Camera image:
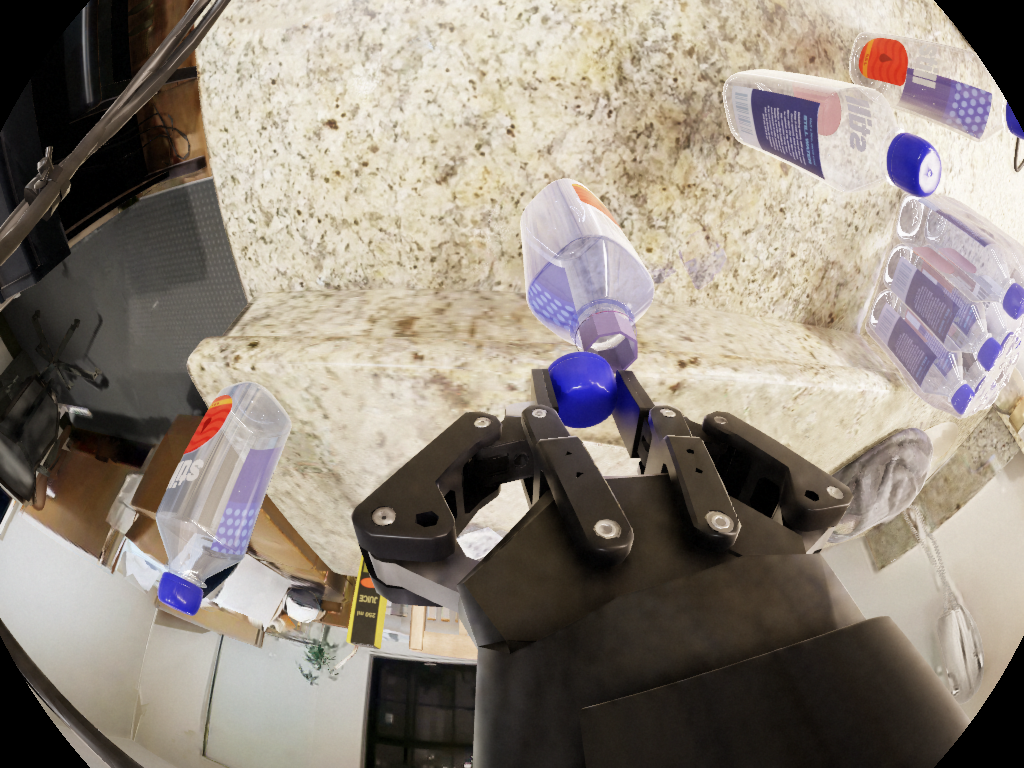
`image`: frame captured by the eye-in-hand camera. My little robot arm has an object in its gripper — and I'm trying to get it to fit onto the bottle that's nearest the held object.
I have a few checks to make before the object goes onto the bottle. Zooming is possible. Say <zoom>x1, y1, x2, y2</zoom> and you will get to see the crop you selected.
<zoom>460, 260, 670, 470</zoom>
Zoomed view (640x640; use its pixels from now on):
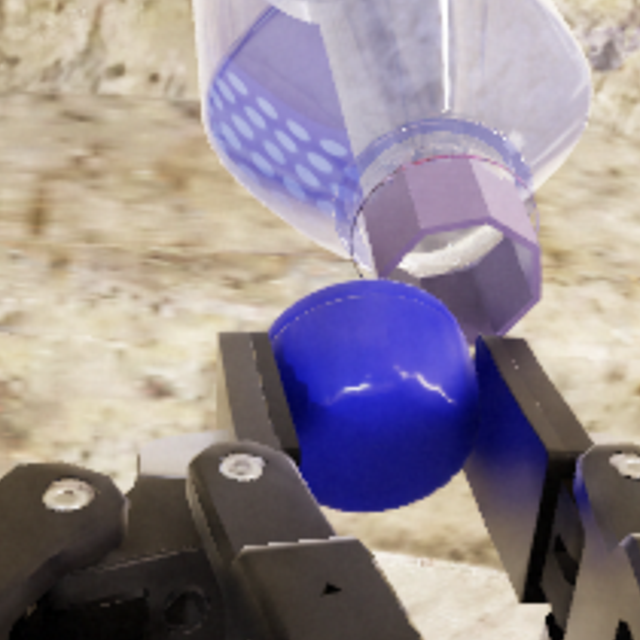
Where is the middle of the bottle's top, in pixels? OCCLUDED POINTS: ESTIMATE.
[461, 287]
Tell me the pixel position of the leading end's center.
[359, 354]
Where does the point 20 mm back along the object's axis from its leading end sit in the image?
[378, 453]
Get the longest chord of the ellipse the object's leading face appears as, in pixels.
207 px
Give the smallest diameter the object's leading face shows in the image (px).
150 px
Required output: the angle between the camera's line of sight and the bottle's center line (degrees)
42°
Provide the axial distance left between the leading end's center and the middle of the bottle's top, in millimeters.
4.9 mm
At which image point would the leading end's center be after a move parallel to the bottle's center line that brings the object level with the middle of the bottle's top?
[354, 332]
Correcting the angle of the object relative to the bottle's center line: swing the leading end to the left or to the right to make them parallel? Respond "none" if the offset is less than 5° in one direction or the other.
none
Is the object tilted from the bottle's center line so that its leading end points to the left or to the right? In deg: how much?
0°
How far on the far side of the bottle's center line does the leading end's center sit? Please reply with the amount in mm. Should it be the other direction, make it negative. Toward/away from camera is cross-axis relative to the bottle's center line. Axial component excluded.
3.6
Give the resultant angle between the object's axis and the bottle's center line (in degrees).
0°
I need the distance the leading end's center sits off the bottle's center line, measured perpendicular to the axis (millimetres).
17.7 mm
